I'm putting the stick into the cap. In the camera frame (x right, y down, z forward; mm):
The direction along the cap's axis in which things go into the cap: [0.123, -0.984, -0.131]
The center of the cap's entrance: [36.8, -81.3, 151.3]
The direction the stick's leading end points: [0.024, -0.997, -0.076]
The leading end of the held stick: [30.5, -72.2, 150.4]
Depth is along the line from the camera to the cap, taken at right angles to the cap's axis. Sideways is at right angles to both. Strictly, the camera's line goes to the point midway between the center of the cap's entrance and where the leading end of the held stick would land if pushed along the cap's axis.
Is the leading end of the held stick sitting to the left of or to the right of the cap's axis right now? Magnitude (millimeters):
5 mm left
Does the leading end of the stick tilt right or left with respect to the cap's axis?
left
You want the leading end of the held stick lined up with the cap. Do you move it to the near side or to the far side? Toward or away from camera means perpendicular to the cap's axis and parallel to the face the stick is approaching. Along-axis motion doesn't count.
far side
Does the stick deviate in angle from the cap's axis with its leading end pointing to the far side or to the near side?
far side
